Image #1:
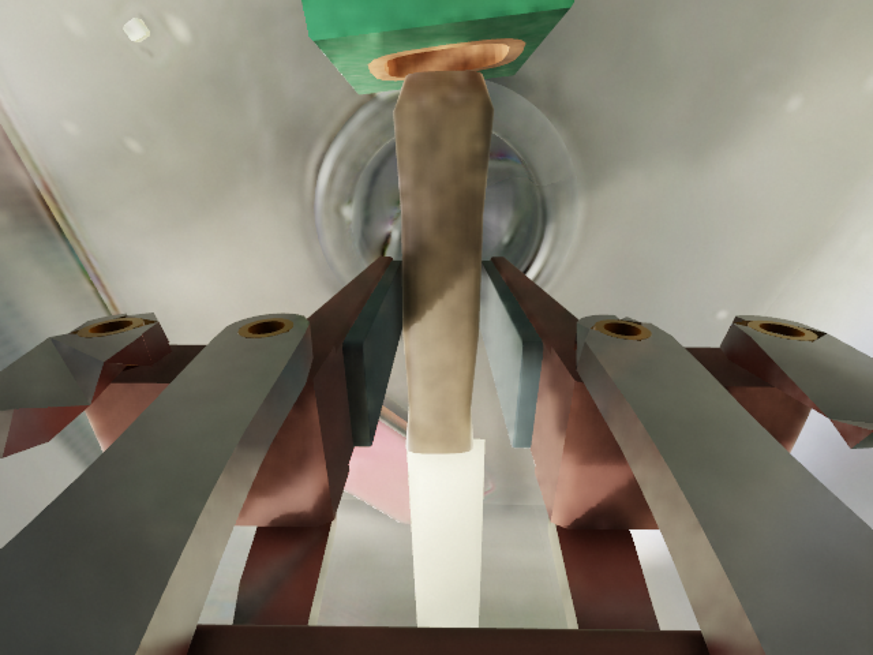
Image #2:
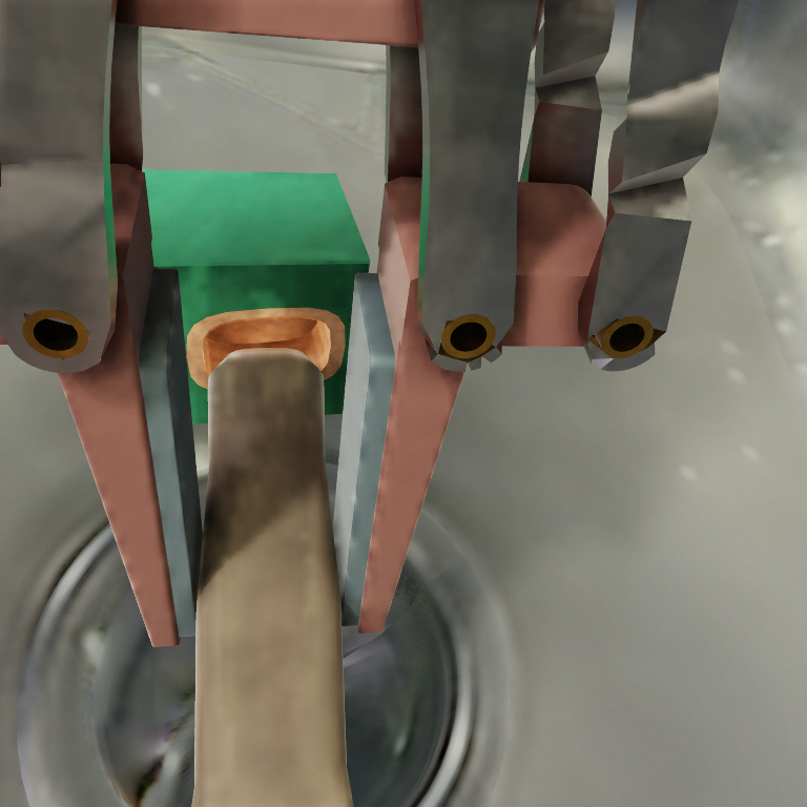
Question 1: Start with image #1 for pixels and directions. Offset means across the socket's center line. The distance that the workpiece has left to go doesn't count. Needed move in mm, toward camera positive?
2.9 mm
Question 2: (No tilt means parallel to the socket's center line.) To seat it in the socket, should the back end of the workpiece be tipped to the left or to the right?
right
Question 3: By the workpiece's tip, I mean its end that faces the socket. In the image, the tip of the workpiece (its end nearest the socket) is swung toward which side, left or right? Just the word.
right
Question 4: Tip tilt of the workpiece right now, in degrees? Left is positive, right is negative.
-6°
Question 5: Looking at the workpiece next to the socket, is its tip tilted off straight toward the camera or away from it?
Its tip is tilted off away from the camera.
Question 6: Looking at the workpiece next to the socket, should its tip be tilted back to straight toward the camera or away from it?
Its tip should be tilted back toward the camera.
